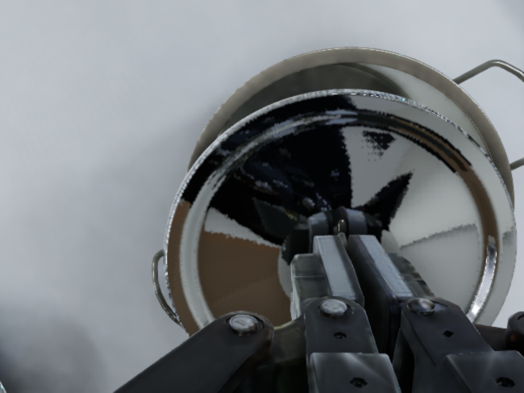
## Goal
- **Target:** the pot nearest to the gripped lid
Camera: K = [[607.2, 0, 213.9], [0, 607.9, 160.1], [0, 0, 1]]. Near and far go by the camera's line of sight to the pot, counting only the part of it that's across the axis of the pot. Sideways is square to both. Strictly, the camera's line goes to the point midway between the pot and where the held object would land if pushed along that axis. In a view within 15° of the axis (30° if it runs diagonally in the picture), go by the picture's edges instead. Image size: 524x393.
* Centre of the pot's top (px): (344, 213)
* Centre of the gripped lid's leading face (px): (336, 259)
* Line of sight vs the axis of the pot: 17.2°
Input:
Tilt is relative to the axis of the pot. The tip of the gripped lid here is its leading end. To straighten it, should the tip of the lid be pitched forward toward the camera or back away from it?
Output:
The tip should be pitched back away from the camera.
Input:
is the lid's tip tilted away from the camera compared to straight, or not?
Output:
no
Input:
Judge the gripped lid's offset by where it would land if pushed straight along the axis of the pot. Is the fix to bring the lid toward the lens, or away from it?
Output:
Toward the lens, 9.5 mm.
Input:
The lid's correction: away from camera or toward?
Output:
Toward the camera.
